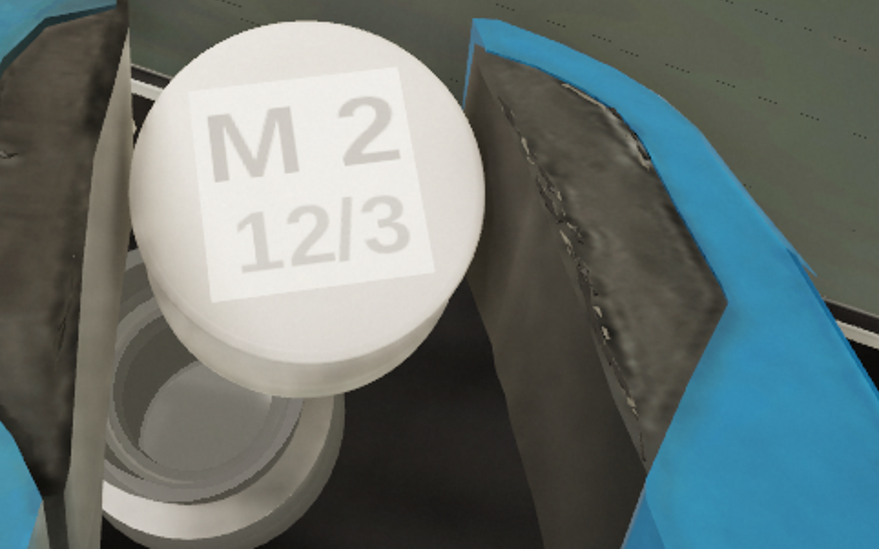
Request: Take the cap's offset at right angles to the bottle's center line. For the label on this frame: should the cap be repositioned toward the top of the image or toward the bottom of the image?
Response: Bottom
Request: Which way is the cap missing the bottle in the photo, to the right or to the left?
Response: It's missing it to the right.
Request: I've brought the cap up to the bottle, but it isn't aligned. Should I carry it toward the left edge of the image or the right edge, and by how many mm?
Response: The left edge, 16 mm
